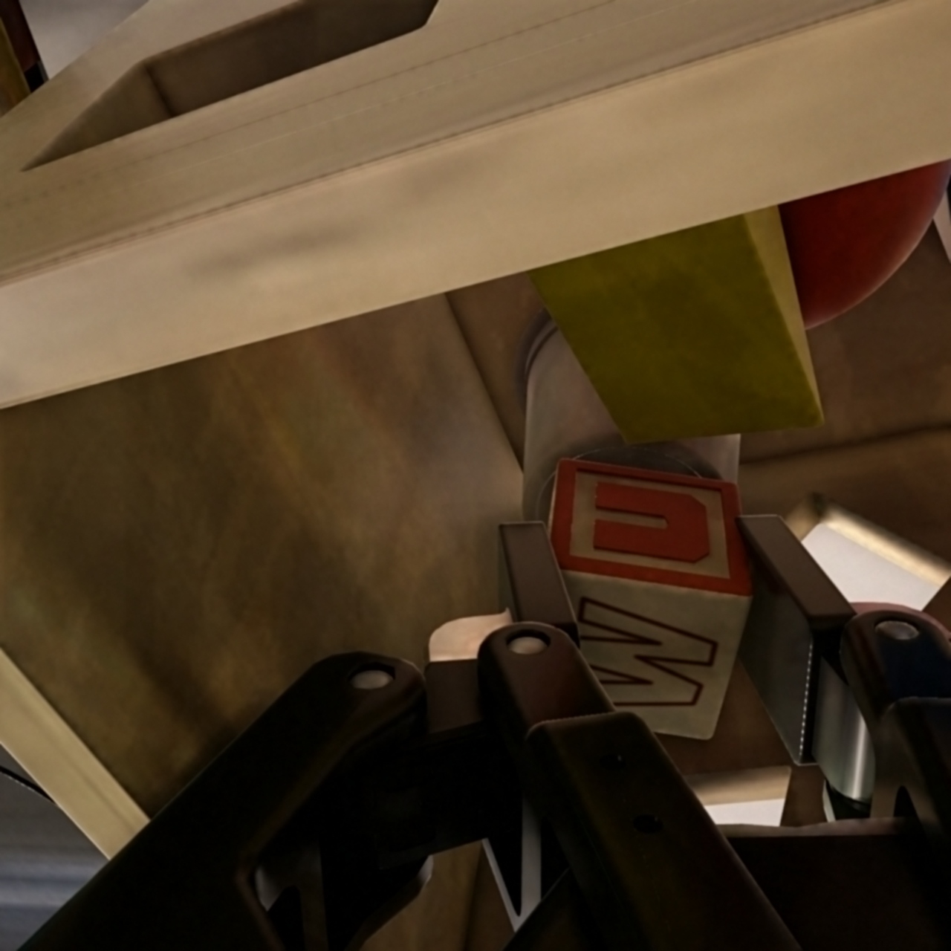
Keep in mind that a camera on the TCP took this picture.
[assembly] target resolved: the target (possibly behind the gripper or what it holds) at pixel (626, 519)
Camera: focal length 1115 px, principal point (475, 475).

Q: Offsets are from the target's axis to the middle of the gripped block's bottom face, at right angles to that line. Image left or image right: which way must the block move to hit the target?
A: Image left
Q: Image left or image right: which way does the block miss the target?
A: Image right
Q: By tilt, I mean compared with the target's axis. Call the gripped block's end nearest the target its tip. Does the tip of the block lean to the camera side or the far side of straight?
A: It leans to the far side, by 6°.
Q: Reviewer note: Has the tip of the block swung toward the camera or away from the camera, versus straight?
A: The tip has swung 6° away from the camera.
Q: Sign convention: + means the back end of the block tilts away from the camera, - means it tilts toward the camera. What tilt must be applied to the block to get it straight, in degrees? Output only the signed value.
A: +6
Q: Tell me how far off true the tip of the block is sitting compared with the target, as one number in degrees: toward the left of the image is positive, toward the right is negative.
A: 2°
